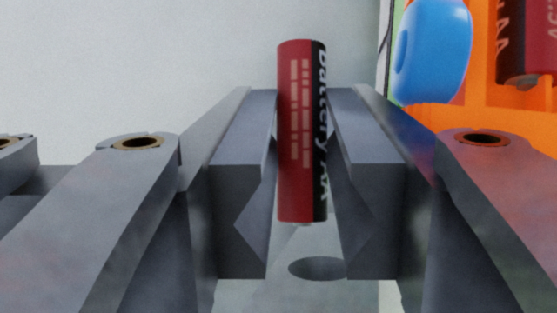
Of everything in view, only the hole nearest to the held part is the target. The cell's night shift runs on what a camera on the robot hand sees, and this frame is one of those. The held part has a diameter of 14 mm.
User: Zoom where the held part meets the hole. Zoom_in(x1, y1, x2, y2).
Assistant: zoom_in(180, 3, 490, 313)
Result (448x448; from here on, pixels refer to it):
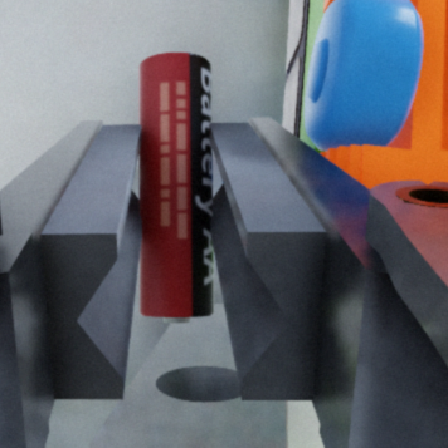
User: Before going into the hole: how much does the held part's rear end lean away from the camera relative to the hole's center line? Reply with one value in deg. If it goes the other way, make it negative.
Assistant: 12
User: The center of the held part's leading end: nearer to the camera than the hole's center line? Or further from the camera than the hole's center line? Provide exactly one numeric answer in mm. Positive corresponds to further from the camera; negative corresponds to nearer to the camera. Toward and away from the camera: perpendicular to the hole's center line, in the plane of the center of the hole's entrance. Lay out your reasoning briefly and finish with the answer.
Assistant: Leading end at [176, 322], hole at [204, 382]
Gap along the axis ≈ 13.1 mm
Pushed straight in, it lands at [178, 389]
Its miss has a component of 6.3 px nearer to the camera
Scale that way ≈ 1.95 px/mm
Offset = 6.3 / 1.95 = 3.2 mm
Answer: -3.2
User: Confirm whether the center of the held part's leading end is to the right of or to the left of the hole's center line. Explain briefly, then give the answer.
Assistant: Leading end at [176, 322], hole at [204, 382]
Gap along the axis ≈ 13.1 mm
Pushed straight in, it lands at [178, 389]
Its miss has a component of 26.0 px to the left
Scale that way ≈ 5.21 px/mm
Offset = 26.0 / 5.21 = 5.0 mm
Answer: Left
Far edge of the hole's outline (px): [202, 366]
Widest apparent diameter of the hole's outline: 97 px
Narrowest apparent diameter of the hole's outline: 36 px
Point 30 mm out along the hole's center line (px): [201, 230]
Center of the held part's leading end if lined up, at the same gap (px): [203, 317]
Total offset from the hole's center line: 6.0 mm
